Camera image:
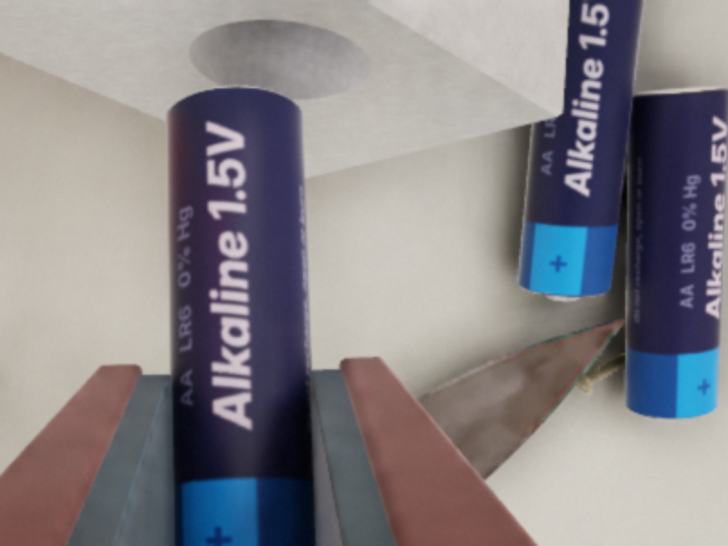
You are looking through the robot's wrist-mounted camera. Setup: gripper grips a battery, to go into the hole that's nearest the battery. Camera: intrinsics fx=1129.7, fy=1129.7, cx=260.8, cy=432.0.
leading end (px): (234, 114)
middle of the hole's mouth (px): (279, 62)
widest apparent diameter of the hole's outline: 182 px
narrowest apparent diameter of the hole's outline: 78 px
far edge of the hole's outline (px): (275, 98)
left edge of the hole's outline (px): (188, 53)
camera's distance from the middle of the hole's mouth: 12.2 cm
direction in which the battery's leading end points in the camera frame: [-0.03, -0.99, 0.14]
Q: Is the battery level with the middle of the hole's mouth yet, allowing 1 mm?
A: no
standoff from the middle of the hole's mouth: 5.6 mm
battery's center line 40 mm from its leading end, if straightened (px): (199, 503)
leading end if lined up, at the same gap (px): (275, 115)
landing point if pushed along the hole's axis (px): (238, 62)
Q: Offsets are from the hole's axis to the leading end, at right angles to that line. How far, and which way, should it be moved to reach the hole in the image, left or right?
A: 4.2 mm right
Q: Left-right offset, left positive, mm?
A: 4.2 mm
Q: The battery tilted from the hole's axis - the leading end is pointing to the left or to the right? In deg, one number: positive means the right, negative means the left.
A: -6
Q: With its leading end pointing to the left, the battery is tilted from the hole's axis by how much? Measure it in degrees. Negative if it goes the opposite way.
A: +6
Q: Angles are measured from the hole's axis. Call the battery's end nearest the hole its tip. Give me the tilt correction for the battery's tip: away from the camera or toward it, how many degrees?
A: Toward the camera, 3°
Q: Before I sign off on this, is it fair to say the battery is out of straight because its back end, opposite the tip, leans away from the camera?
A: No
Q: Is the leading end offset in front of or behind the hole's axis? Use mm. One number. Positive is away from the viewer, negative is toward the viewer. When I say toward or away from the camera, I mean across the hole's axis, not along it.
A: +0.9
